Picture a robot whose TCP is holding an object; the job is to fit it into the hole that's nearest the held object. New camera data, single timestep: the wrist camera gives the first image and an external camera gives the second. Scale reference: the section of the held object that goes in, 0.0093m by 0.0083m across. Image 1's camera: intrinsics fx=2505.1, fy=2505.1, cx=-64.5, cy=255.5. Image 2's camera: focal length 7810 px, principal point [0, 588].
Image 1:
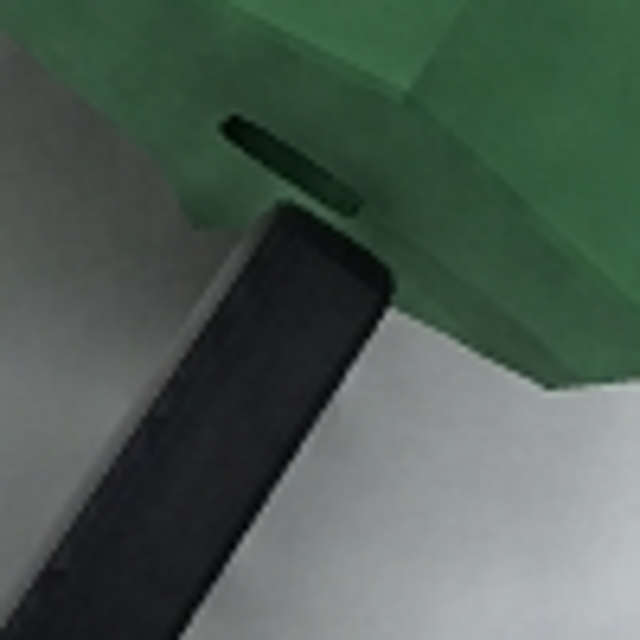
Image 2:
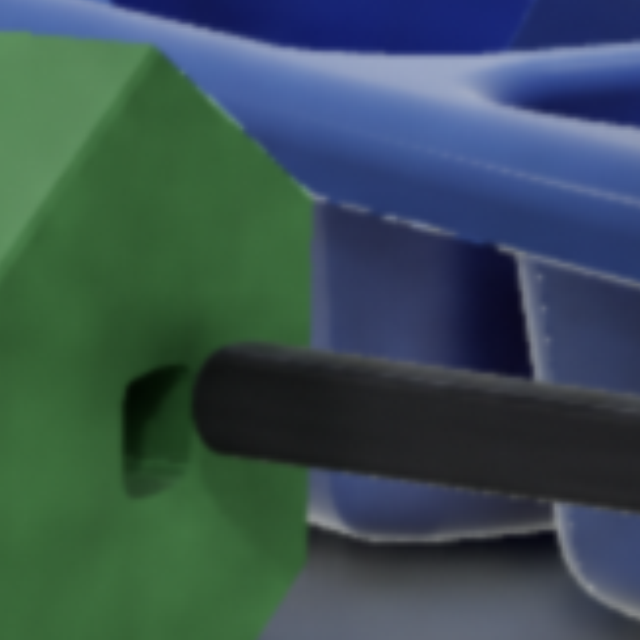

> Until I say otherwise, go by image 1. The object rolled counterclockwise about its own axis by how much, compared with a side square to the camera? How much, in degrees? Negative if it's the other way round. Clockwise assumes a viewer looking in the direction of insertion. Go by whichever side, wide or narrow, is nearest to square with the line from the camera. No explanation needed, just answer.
-13
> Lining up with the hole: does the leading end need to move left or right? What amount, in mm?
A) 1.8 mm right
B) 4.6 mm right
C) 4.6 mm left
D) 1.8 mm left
C
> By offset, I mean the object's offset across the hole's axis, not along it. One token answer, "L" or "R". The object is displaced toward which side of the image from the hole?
R
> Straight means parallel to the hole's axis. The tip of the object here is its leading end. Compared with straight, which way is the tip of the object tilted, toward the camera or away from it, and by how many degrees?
Toward the camera, 2°
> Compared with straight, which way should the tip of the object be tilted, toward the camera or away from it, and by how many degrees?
Away from the camera, 2°
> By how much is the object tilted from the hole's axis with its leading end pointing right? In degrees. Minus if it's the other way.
0
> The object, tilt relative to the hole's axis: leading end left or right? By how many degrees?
0°
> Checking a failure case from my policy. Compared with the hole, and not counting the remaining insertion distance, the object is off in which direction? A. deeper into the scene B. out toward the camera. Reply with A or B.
B
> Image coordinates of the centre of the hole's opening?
[293, 167]
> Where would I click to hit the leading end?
[340, 232]
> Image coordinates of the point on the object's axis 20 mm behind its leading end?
[159, 509]
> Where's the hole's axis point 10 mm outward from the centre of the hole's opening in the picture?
[204, 301]
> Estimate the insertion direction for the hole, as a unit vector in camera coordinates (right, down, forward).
[0.56, -0.82, 0.10]
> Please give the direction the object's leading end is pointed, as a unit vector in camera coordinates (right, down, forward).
[0.55, -0.83, 0.06]
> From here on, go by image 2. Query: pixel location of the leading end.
[212, 393]
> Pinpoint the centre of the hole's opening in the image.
[156, 431]
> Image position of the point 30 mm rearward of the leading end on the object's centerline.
[588, 450]
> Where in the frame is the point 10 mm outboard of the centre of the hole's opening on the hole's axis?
[280, 445]
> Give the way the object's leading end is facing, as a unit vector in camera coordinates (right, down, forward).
[-0.87, -0.15, 0.47]
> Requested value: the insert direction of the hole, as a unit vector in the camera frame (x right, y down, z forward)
[-0.87, -0.11, 0.48]
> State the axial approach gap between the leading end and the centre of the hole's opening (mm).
2.2 mm
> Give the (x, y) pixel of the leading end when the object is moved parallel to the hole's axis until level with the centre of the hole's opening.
[186, 390]
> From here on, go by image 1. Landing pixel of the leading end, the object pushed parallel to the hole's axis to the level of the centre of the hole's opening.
[360, 203]
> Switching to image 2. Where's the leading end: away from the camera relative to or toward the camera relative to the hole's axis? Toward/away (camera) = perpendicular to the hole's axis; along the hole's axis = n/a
away
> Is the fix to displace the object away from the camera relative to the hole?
No
